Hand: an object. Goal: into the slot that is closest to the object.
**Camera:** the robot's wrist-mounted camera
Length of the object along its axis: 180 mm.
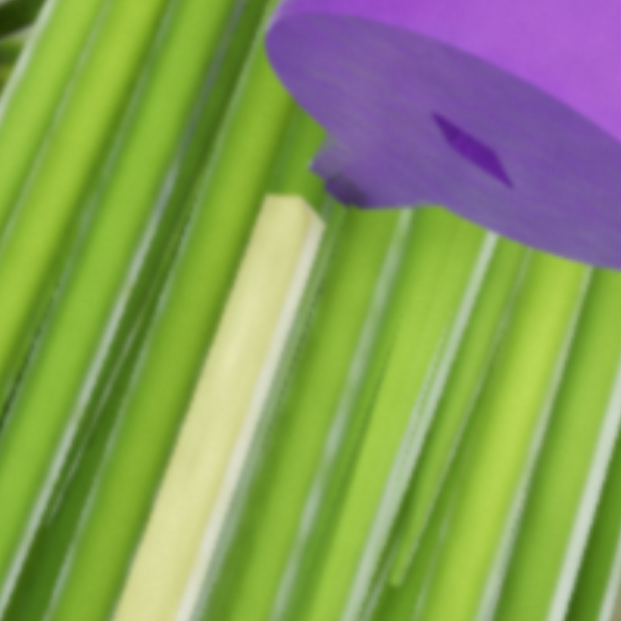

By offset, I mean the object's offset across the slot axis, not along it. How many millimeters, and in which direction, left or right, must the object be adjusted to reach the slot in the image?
6.8 mm, right
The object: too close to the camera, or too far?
Too far
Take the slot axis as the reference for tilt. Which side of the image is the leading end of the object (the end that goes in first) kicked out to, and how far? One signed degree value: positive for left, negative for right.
8°
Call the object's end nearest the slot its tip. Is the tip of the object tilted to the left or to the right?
The tip is tilted to the left.
